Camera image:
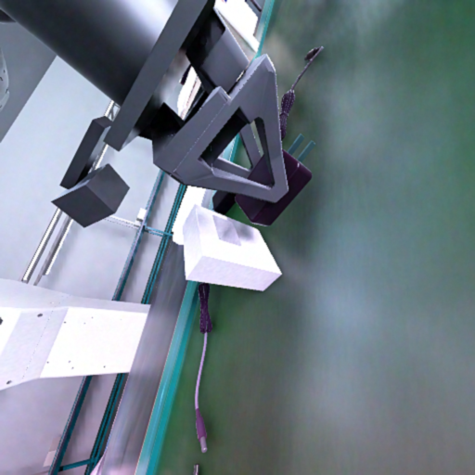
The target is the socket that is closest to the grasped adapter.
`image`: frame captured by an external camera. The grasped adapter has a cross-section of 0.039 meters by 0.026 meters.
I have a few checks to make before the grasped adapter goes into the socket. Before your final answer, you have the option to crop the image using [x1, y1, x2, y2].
[130, 100, 330, 300]
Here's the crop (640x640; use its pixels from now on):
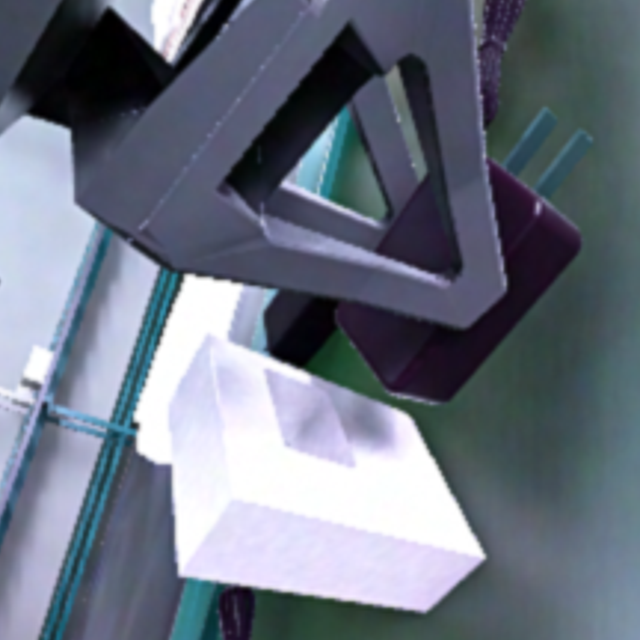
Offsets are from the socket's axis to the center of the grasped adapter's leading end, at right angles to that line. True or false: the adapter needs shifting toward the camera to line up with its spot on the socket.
True
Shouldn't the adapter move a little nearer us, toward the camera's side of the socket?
Yes
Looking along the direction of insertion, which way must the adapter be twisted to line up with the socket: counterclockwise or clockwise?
clockwise
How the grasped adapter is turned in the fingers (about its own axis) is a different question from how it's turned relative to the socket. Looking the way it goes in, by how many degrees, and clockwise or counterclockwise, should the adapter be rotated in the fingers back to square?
It should be rotated 18° clockwise back to square.
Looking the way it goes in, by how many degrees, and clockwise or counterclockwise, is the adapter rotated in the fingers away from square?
It's rotated 18° counterclockwise away from square.
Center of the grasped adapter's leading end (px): [385, 363]
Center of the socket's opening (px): [309, 416]
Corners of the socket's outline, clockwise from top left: [262, 366], [328, 392], [359, 470], [284, 447]
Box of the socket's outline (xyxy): [262, 366, 359, 470]
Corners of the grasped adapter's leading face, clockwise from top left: [330, 318], [384, 336], [440, 409], [386, 397]
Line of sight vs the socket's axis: 63°
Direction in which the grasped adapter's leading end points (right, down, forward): [-0.55, 0.69, 0.47]
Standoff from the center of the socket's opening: 27.4 mm
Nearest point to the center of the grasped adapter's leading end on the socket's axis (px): [357, 349]
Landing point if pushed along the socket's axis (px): [336, 427]
